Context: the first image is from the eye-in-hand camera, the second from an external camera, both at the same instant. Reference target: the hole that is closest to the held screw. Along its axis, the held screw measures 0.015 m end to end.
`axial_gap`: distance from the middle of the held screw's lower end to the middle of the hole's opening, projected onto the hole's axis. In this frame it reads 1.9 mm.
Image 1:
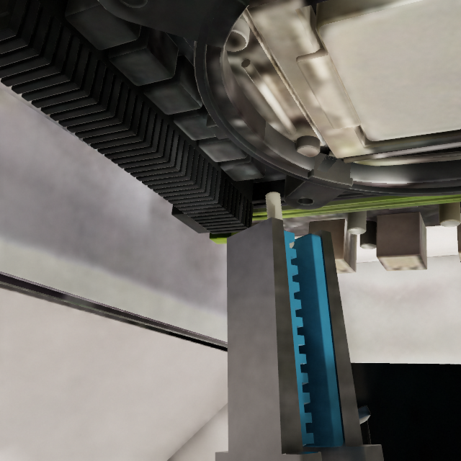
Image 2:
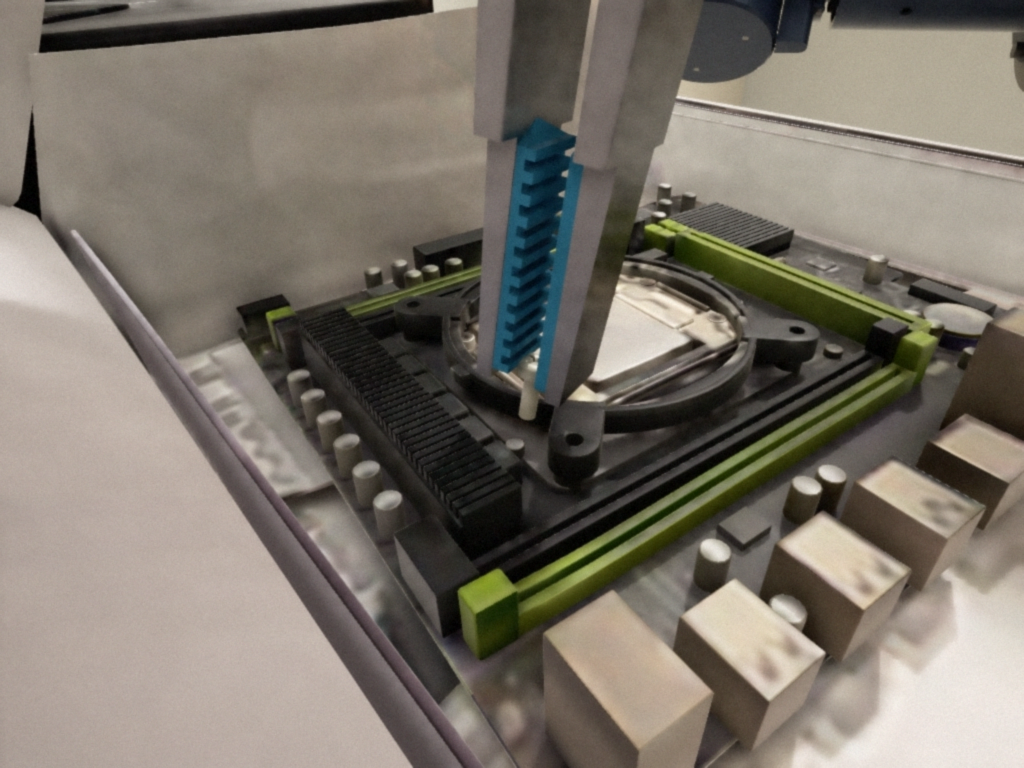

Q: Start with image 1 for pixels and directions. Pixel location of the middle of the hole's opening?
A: (305, 201)

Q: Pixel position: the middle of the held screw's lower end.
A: (272, 193)

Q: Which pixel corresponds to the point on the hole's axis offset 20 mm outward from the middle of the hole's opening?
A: (302, 271)

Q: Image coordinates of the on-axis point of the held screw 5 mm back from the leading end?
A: (274, 211)

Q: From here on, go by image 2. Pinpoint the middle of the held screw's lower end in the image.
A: (526, 416)

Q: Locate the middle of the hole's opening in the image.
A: (574, 439)

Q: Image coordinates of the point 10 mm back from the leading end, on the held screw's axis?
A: (532, 380)

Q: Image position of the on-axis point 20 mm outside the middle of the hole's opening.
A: (576, 364)

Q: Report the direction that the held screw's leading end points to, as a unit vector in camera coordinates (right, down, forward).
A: [-0.12, 0.83, 0.55]

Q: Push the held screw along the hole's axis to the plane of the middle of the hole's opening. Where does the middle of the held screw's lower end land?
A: (526, 422)

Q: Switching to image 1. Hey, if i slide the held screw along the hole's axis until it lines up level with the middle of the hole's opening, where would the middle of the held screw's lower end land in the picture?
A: (273, 187)

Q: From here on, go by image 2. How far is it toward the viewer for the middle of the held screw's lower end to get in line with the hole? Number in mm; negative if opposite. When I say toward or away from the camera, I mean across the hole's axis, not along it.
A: 5.6

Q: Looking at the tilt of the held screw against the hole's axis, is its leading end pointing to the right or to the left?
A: left

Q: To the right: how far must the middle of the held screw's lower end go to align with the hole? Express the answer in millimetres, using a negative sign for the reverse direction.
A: 10.7

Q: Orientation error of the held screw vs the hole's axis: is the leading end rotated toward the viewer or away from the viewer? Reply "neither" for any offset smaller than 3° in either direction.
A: neither

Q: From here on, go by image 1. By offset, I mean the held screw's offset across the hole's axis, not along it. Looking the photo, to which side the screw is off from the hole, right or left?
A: Left

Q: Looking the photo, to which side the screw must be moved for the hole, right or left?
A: Right

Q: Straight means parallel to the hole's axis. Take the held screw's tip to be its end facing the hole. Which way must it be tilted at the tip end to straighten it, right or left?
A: right

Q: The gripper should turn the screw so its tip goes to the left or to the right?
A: So the tip goes to the right.
